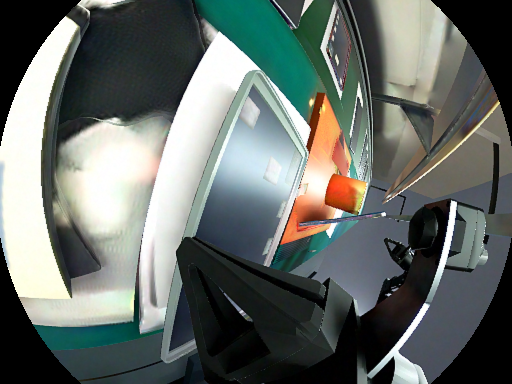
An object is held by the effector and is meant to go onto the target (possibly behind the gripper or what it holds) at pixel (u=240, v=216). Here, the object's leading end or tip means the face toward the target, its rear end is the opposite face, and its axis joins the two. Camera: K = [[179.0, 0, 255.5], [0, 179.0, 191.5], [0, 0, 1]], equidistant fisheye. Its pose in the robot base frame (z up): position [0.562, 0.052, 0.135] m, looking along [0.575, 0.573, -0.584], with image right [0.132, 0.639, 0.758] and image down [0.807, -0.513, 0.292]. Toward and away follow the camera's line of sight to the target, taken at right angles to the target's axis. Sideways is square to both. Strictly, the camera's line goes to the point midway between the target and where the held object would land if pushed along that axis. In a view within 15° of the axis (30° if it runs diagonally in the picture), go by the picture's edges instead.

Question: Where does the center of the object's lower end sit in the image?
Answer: [245, 242]
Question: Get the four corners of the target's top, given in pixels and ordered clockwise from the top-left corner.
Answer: [216, 29], [311, 129], [254, 291], [140, 335]
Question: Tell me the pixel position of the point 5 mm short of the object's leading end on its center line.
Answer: [249, 244]
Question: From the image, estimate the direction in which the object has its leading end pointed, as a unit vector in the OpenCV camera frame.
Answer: [-0.83, -0.29, 0.47]
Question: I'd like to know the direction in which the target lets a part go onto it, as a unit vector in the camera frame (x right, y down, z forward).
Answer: [-0.76, -0.29, 0.58]
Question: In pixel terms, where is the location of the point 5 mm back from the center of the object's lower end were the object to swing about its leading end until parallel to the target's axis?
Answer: [248, 244]
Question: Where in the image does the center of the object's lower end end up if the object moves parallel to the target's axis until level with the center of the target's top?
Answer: [229, 232]
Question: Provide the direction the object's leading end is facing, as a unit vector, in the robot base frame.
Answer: [-0.07, -0.11, -0.99]
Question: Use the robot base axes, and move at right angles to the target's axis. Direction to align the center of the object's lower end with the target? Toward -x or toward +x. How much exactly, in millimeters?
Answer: 9 mm -x
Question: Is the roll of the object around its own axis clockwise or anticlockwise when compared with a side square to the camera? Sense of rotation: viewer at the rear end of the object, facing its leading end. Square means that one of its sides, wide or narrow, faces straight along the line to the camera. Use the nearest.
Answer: anticlockwise
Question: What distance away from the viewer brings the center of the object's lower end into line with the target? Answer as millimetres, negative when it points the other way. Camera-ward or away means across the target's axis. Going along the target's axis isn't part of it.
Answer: 2
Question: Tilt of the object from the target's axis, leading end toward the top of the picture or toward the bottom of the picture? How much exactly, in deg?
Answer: 4° down
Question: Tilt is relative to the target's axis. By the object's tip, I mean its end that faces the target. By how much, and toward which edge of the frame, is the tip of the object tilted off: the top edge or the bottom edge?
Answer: 4° toward the bottom edge
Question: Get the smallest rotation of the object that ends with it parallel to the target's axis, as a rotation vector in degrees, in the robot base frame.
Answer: [6, -4, 0]
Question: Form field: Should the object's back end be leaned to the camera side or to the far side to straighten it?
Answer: The back end should be leaned 7° to the camera side.
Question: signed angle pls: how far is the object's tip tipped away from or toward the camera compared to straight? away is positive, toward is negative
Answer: -7°
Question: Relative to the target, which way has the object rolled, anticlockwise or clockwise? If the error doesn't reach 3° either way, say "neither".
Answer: clockwise
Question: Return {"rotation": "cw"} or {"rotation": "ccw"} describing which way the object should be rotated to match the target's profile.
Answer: {"rotation": "ccw"}
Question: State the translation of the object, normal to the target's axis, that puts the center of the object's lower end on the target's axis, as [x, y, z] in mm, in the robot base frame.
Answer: [-8.8, 19.7, 0.0]
